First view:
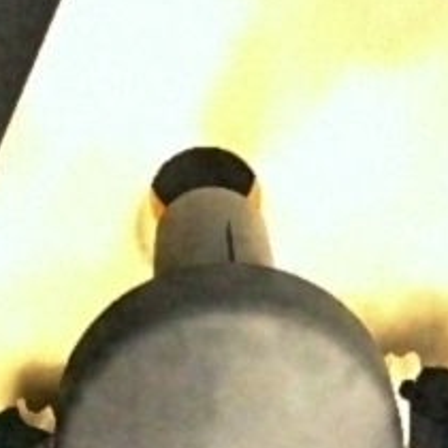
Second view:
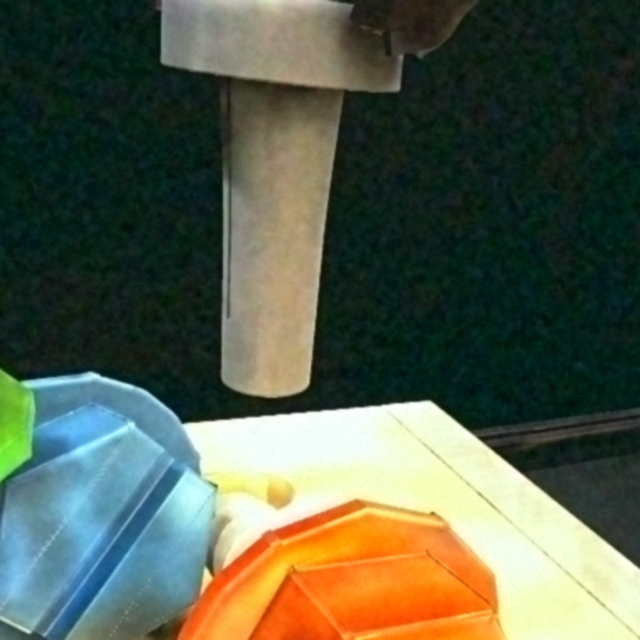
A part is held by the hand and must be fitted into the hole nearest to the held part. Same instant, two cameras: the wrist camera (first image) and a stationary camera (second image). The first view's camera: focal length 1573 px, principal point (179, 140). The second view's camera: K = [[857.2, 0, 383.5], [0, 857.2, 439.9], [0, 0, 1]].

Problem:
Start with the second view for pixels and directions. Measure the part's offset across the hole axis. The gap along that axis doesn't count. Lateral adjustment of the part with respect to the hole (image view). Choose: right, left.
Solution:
Left

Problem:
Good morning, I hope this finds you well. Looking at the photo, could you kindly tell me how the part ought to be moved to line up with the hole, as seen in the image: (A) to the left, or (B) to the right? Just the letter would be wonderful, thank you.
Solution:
A

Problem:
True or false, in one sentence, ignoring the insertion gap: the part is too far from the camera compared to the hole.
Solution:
True, it is too far from the camera.

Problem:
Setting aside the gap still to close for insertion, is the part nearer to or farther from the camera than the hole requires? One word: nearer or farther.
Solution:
farther

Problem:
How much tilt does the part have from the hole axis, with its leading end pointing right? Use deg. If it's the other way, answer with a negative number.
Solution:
0.0

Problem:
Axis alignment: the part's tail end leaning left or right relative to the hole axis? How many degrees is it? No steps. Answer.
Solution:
0.0°
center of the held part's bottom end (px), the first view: (211, 238)
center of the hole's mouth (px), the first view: (205, 199)
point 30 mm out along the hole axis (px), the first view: (213, 291)
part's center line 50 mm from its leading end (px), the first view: (227, 441)
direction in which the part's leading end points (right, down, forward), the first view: [-0.01, -0.32, 0.95]
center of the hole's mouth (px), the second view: (248, 490)
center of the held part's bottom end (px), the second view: (265, 381)
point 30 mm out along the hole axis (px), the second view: (257, 320)
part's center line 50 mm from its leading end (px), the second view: (284, 39)
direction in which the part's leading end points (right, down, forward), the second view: [-0.11, 0.90, 0.42]
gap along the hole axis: 19.4 mm
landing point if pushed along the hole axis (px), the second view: (259, 487)
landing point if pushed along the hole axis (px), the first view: (206, 183)

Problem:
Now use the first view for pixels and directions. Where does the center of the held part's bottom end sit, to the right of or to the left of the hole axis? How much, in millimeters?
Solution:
right, 0.3 mm
